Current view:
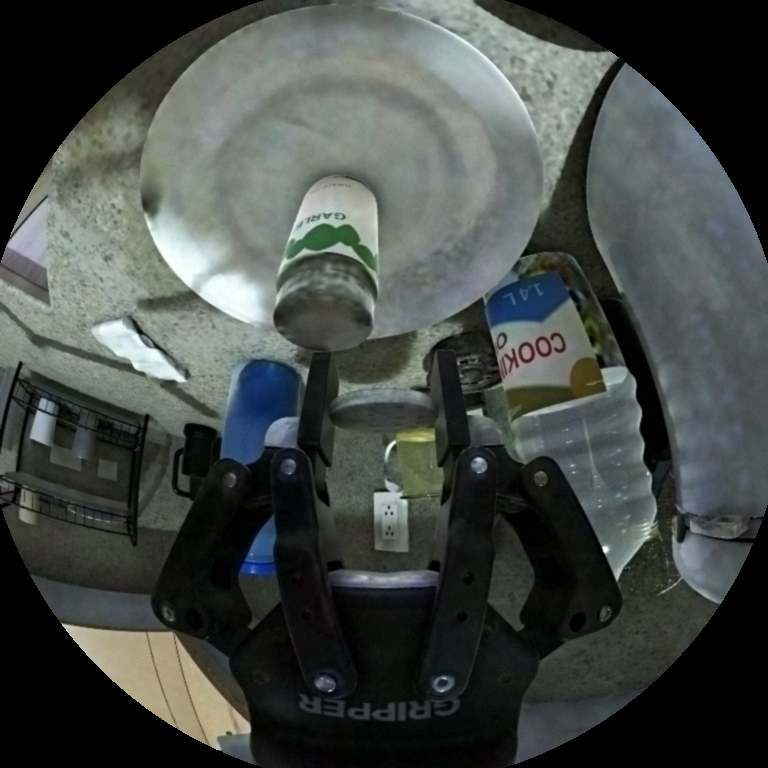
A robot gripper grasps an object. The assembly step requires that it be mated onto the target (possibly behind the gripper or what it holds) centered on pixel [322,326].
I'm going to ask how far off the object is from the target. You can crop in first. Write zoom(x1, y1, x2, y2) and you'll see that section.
zoom(250, 200, 560, 510)
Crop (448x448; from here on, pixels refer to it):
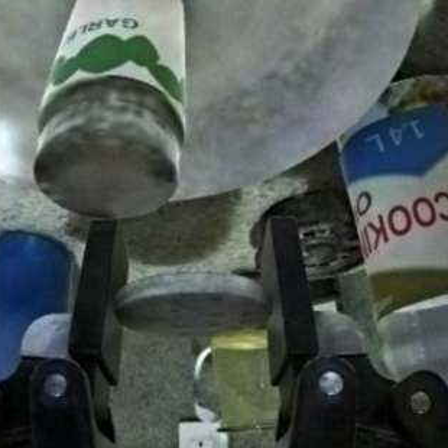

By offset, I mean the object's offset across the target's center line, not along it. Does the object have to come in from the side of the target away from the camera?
Yes

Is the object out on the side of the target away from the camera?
Yes

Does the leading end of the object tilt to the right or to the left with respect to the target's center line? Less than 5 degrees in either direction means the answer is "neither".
neither

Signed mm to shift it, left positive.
23.9 mm

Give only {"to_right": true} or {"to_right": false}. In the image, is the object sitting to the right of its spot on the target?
{"to_right": true}

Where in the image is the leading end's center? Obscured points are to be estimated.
(193, 300)

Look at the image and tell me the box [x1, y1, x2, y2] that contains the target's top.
[32, 133, 178, 220]

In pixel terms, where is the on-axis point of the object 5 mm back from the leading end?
(193, 320)

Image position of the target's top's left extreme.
(34, 182)

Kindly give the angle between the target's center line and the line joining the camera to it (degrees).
55

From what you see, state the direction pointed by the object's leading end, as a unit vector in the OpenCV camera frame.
[-0.01, -0.91, 0.41]

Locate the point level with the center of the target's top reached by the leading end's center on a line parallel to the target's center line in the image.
(190, 189)

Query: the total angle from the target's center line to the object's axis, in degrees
1
